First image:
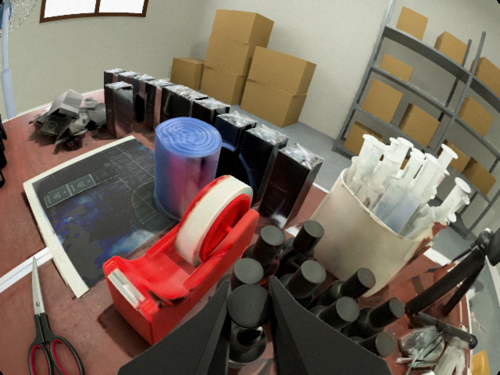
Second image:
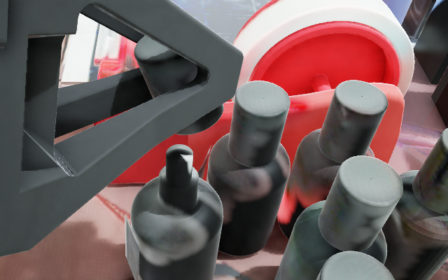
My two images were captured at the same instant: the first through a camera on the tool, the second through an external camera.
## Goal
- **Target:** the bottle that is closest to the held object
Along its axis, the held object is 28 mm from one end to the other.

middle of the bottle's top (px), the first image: x=254, y=330
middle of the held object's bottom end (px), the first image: x=250, y=311
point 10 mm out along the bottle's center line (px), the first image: x=259, y=326
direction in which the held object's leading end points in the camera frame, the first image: [0.00, 0.63, 0.78]
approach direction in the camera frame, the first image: [-0.24, 0.77, 0.60]
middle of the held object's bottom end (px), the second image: x=194, y=114
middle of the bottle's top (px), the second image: x=179, y=154
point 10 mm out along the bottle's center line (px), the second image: x=180, y=132
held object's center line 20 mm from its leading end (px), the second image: x=175, y=64
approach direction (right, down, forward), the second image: [-0.09, 0.70, 0.71]
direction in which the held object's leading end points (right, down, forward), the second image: [0.23, 0.72, 0.65]
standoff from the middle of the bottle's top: 10 mm
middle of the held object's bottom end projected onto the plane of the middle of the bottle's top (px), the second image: x=192, y=134
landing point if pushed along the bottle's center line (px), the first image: x=246, y=316
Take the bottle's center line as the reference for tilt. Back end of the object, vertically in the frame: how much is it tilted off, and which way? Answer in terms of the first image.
13°, down
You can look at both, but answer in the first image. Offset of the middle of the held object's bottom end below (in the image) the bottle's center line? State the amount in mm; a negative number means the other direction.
-9
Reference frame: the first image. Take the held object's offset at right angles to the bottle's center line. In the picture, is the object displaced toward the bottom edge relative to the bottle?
No
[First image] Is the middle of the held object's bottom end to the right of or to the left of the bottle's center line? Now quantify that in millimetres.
left, 5 mm
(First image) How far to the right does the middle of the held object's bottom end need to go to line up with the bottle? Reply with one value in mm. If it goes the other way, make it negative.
5
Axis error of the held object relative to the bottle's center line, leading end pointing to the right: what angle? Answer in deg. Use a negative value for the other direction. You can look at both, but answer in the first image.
14
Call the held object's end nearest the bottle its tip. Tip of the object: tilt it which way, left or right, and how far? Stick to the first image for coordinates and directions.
14° to the left
